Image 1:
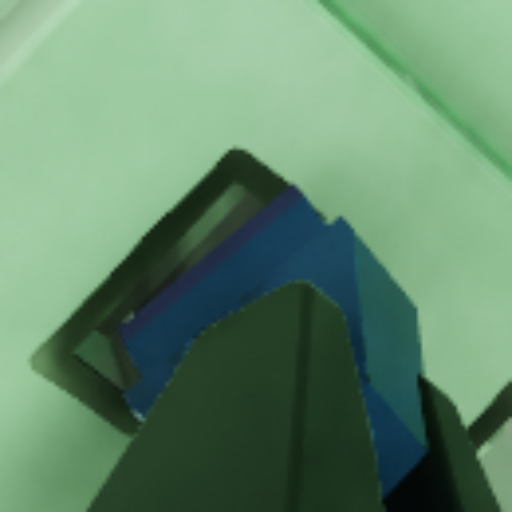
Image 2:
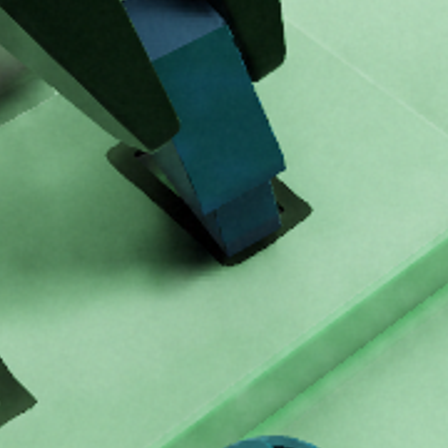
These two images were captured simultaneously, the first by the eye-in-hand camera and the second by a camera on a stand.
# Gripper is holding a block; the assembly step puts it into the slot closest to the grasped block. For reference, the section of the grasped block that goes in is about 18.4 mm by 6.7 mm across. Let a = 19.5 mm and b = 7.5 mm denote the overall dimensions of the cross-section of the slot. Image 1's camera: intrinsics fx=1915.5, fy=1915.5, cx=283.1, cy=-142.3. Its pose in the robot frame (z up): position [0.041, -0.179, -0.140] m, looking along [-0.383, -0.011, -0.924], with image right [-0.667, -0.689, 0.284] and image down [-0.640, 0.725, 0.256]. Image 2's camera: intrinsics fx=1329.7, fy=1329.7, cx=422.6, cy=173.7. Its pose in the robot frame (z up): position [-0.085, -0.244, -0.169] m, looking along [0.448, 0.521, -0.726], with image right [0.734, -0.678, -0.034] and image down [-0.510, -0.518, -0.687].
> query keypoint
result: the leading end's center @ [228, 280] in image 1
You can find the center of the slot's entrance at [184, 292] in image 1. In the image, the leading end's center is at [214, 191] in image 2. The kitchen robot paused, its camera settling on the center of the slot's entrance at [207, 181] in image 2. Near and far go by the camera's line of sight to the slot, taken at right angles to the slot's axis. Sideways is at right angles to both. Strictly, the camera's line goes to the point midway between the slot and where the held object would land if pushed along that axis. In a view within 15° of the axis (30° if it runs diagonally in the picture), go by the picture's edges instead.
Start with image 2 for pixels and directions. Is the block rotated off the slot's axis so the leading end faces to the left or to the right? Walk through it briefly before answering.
Leading end at [214, 191]
20 mm back along its center line: [173, 61]
If it were straight, that would be at [184, 54]
The difference has a component of 12.5 px to the left
At about 10.27 px/mm, that's 12.5 / 10.27 = 1.2 mm
Its back end leans asin(1.2 / 20) = 3° that way, so its leading end points to the right
Answer: Right

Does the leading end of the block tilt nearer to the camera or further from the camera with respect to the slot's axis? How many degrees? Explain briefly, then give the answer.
If it were straight, the block would be seen about 44° from end-on
It's seen about 42° from end-on
Its back end leans 44 - 42 = 2° nearer to the camera, so its leading end points further from the camera
Answer: 2 degrees further

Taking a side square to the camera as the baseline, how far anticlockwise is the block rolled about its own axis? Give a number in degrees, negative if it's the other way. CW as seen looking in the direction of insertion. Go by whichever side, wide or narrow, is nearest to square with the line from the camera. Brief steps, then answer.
Across its leading end, its midline runs from [188, 206] to [240, 176]
Square to the camera, that would run from [185, 200] to [243, 182]
So it's rolled about 16° anticlockwise
Answer: 16

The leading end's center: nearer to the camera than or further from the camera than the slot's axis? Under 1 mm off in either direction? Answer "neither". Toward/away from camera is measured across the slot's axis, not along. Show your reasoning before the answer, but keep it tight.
Image 2: leading end at [214, 191], slot at [207, 181]
Image 1: leading end at [228, 280], slot at [184, 292]
Let g be the gap along the axis, d the offset away from image 2's camera, and s the offset to the right in image 2
s ≈ 0.6 mm
In image 2 it looks -1.2 mm out along the axis: 0.7 g + 0.72 d = -1.2
In image 1 it looks 3.5 mm across the axis (right is positive): -0.99 d + 0.12 s = 3.5
Solving: g = 1.8 mm, d = -3.5 mm
Answer: Nearer

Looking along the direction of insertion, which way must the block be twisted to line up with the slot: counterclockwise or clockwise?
counterclockwise
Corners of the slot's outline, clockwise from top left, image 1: [236, 179], [297, 231], [134, 404], [69, 354]
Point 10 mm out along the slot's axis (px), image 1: [215, 353]
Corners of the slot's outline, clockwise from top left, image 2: [130, 154], [184, 122], [287, 210], [233, 246]
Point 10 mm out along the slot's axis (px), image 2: [193, 118]
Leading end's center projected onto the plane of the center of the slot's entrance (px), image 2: [217, 202]
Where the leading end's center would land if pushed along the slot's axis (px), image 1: [222, 270]

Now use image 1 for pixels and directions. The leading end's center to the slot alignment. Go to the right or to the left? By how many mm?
3.5 mm left

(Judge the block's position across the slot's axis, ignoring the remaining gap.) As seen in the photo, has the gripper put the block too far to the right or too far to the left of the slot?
It has put it too far to the right.
